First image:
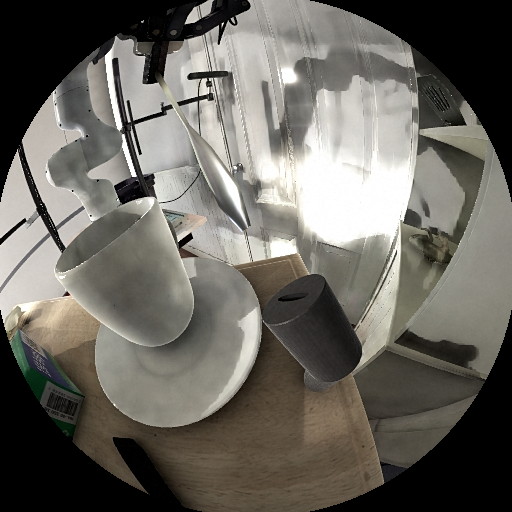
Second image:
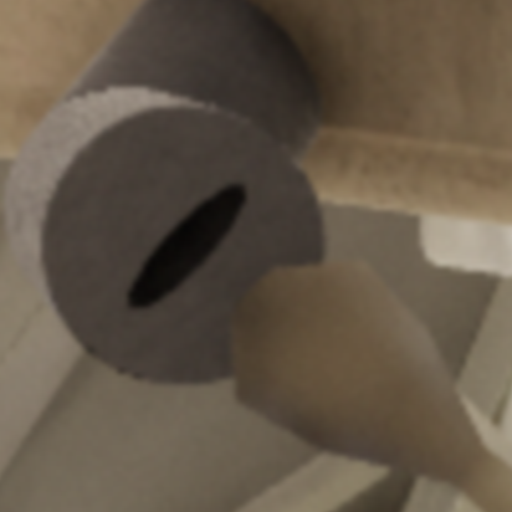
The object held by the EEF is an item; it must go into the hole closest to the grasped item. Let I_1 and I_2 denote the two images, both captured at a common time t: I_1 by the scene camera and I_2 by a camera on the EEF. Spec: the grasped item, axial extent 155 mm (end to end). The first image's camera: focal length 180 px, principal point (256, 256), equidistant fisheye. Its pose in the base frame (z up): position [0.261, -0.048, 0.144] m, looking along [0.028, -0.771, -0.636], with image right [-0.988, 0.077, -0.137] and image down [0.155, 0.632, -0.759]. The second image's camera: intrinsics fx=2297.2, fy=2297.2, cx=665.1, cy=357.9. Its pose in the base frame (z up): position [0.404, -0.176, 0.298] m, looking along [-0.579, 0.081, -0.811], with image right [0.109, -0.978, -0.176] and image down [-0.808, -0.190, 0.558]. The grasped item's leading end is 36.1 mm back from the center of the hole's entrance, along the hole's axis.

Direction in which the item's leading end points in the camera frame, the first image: [0.49, 0.87, 0.06]
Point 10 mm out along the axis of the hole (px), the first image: (279, 280)
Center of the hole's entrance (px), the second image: (187, 247)
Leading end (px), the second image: (254, 294)
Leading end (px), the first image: (246, 228)
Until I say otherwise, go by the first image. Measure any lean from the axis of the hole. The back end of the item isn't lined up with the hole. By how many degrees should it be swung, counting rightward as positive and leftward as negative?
-7°
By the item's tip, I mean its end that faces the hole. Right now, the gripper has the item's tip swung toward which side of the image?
Left
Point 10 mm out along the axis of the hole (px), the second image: (201, 256)
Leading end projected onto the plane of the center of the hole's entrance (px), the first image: (293, 294)
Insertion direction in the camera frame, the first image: [0.59, 0.80, 0.13]
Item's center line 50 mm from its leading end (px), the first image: (196, 142)
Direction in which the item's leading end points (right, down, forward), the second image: [-0.44, -0.25, 0.86]
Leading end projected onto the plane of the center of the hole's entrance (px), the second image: (197, 256)
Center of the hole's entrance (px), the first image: (292, 297)
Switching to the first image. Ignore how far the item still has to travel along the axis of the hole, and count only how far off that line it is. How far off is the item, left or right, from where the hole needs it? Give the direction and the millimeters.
1 mm right
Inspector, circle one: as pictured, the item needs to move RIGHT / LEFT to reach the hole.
Left
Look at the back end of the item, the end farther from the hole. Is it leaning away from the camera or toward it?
Away
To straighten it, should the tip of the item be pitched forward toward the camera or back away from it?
The tip should be pitched back away from the camera.
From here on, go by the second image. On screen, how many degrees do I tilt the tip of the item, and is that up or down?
6°, down
